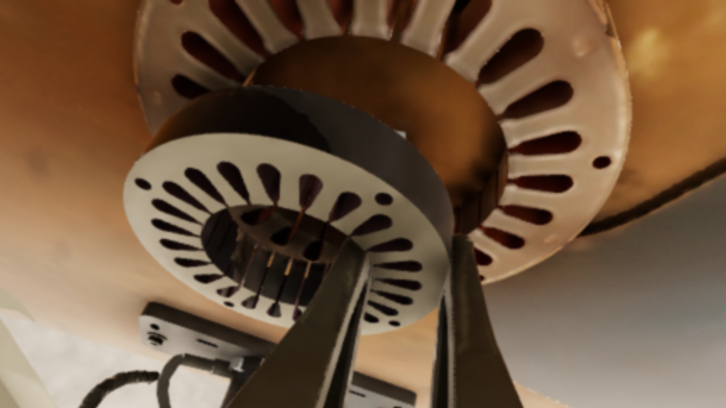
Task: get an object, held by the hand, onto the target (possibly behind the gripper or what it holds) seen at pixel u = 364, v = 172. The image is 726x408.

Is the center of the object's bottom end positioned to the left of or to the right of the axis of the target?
left
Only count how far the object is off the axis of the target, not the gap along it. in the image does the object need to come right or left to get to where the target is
right
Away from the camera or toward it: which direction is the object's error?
Away from the camera.
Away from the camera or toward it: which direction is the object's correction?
Toward the camera.
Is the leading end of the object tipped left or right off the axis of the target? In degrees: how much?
left, 1°
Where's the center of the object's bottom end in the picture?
[304, 216]
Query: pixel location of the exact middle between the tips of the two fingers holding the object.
[411, 239]
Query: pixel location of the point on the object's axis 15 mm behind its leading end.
[290, 257]
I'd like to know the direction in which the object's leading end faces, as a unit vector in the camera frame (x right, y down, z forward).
[0.18, -0.80, 0.57]
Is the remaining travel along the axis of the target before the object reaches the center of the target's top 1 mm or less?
no
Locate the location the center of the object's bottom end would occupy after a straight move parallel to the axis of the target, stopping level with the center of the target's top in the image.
[313, 193]
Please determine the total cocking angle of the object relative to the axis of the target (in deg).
1°
